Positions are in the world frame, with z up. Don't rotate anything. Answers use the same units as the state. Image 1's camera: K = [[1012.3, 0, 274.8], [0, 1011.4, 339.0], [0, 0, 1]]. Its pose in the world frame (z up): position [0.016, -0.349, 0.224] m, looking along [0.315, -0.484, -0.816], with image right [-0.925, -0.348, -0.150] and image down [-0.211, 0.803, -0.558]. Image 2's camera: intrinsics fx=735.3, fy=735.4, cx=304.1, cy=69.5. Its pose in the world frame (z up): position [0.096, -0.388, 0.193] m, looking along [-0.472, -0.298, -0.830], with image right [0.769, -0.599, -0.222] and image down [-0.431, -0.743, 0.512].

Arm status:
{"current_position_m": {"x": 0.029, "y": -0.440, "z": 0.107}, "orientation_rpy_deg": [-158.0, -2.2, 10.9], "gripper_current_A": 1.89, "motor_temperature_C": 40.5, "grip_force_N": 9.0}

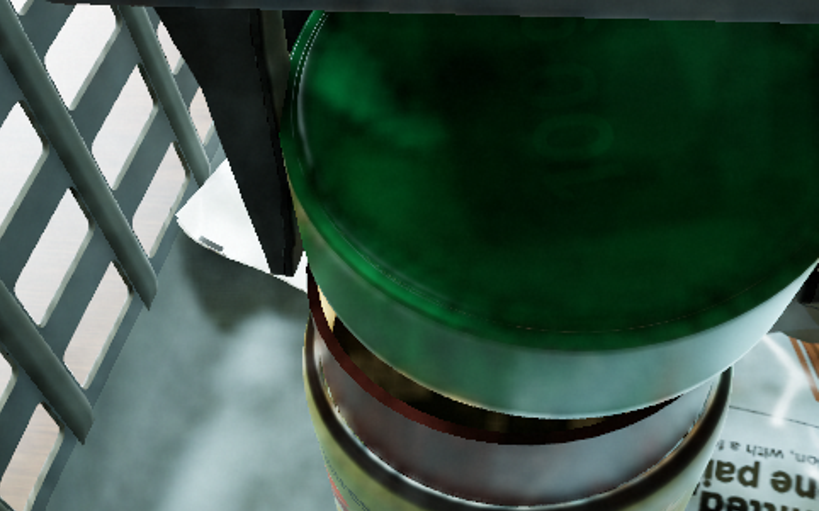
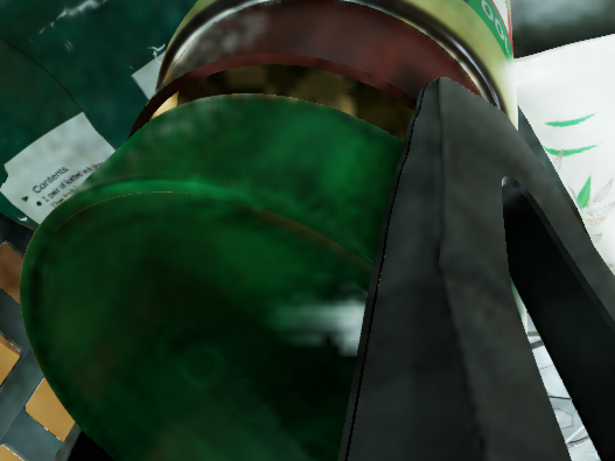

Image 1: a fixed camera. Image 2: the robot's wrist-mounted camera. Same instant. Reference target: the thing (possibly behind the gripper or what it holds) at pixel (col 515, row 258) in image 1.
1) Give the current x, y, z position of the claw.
{"x": 0.029, "y": -0.440, "z": 0.107}
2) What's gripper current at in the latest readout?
1.89 A
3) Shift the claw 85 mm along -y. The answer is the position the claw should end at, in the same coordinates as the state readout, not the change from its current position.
{"x": 0.029, "y": -0.525, "z": 0.107}
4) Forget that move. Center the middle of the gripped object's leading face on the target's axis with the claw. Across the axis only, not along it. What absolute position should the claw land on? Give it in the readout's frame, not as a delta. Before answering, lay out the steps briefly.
Now at {"x": 0.029, "y": -0.440, "z": 0.107}
Move by {"x": 0.002, "y": 0.005, "z": 0.000}
x: 0.029 + 0.002 = 0.031
y: -0.440 + 0.005 = -0.435
z: 0.107 + 0.000 = 0.107
So: {"x": 0.031, "y": -0.435, "z": 0.107}
